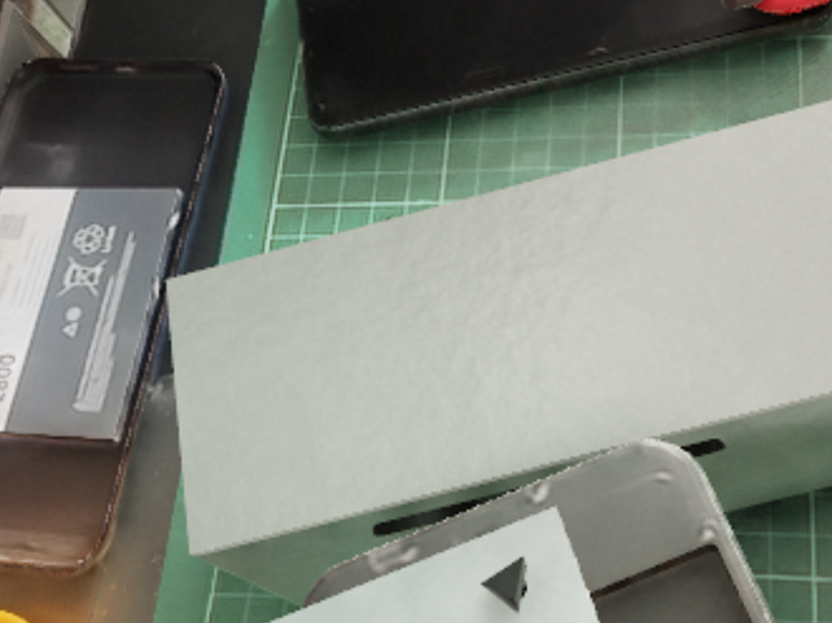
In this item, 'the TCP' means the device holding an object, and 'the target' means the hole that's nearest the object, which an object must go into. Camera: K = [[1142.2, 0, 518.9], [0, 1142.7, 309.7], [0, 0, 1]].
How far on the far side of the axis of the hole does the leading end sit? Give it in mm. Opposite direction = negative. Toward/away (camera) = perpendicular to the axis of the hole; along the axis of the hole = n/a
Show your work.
Leading end at (484, 502), hole at (546, 487)
Gap along the axis ≈ 10.6 mm
Pushed straight in, it lands at (471, 441)
Its miss has a component of 61.2 px towards the camera
Scale that way ≈ 1.66 px/mm
Offset = 61.2 / 1.66 = 36.9 mm
So: -36.9

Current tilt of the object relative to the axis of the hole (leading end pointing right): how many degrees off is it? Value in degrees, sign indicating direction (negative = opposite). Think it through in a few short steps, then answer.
Leading end at (484, 502)
10 mm back along its center line: (504, 559)
If it were straight, that would be at (496, 563)
The difference has a component of 9.0 px right
At about 6.34 px/mm, that's 9.0 / 6.34 = 1.4 mm
Its tail end leans asin(1.4 / 10) = 8° that way, so its leading end points left
So: -8

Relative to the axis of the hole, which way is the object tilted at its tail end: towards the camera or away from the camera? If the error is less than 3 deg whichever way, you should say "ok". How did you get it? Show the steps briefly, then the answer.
If it were straight, the object would be seen about 74° from end-on
It's seen about 69° from end-on
Its tail end leans 74 - 69 = 5° towards the camera, so its leading end points away from the camera
So: towards
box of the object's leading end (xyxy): [318, 432, 649, 576]
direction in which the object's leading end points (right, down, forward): [-0.34, -0.81, 0.49]
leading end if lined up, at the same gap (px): (558, 540)
